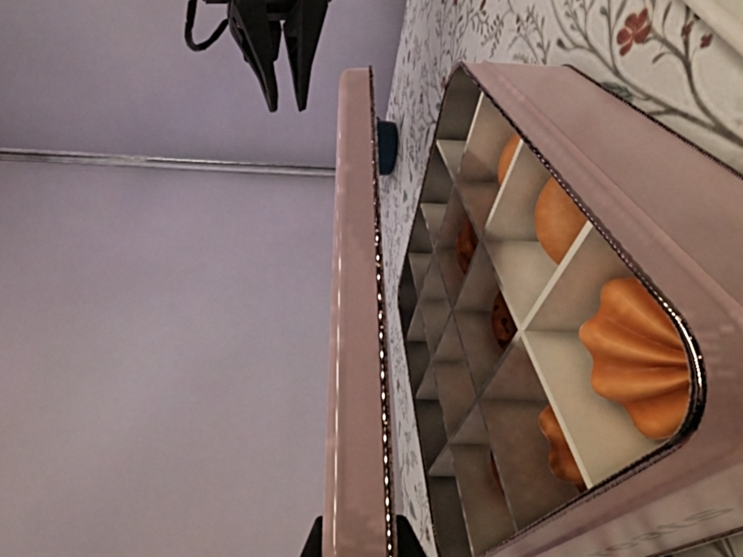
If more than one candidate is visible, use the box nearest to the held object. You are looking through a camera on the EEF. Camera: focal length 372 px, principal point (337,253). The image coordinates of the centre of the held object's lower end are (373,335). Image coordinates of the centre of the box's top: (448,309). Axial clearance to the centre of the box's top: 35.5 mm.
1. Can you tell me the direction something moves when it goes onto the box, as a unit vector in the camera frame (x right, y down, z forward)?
[1.00, 0.04, 0.04]
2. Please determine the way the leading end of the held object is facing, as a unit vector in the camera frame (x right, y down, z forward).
[1.00, -0.01, -0.06]
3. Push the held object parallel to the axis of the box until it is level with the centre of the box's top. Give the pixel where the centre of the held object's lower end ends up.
(443,337)
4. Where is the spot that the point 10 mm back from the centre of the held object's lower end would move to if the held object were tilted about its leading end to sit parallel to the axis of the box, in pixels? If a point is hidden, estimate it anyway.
(353,335)
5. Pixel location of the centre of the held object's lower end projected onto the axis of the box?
(375,307)
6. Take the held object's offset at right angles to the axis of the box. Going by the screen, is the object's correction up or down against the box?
The correction is up on the screen.
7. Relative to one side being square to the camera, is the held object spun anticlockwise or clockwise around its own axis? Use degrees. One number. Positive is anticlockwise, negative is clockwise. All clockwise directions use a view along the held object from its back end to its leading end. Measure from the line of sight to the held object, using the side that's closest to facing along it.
20.2
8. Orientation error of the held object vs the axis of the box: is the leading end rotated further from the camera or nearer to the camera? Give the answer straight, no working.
nearer
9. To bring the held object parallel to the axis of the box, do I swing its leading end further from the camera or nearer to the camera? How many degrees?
6.1° further
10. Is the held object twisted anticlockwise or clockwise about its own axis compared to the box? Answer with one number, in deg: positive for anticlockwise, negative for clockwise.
-15.1
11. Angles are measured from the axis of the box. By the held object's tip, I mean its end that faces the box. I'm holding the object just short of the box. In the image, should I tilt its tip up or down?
Down
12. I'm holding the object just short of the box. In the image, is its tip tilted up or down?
Up
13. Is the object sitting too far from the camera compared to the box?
Yes
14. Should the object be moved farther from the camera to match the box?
No
